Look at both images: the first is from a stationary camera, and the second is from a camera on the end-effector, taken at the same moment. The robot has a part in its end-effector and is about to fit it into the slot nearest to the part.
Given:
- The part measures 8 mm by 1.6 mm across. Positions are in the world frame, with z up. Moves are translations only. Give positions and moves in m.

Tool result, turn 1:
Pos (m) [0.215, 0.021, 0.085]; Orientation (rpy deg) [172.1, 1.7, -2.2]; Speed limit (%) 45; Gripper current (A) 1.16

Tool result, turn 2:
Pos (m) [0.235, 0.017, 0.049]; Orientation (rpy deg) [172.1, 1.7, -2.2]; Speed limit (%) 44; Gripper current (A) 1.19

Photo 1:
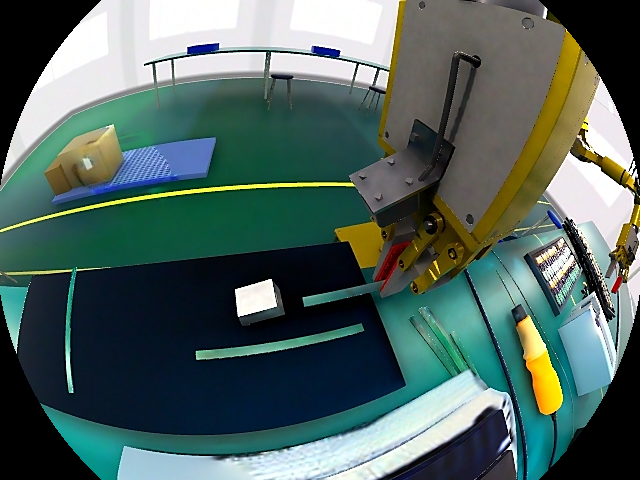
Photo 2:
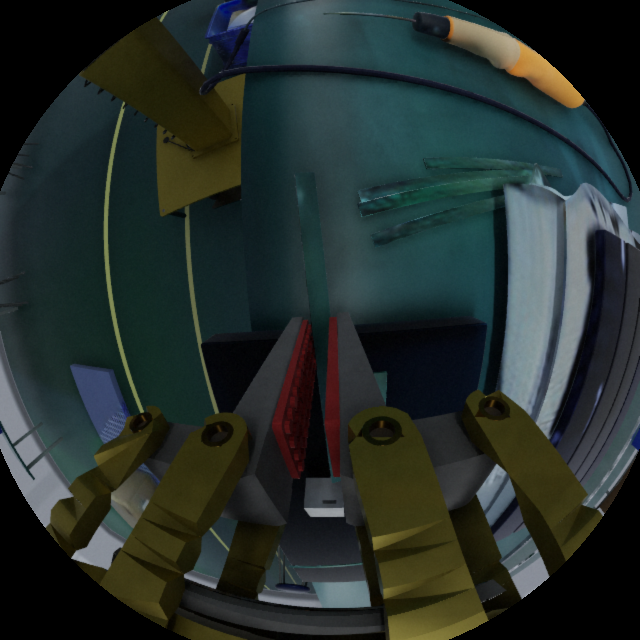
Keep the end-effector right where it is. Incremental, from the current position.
[0.000, 0.000, 0.000]
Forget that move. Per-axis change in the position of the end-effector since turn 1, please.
[0.020, -0.004, -0.036]
